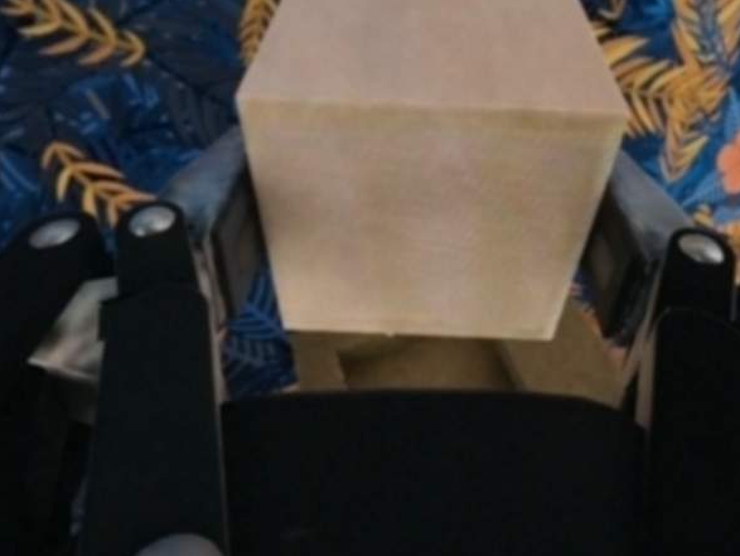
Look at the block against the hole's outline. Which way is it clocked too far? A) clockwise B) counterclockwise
A
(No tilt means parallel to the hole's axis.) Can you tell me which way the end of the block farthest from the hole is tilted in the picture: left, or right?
Right
